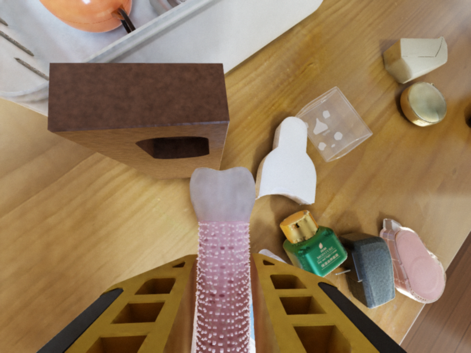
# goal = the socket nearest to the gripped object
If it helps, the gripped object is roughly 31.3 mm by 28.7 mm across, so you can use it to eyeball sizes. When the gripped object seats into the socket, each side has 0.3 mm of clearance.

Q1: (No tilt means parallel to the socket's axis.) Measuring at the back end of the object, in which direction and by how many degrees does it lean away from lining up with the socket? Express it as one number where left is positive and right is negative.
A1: +6.8°

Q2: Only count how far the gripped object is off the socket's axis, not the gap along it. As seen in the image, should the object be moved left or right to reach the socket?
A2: Left

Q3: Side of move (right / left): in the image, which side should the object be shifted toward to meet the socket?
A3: Left

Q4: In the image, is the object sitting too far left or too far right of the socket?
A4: Right
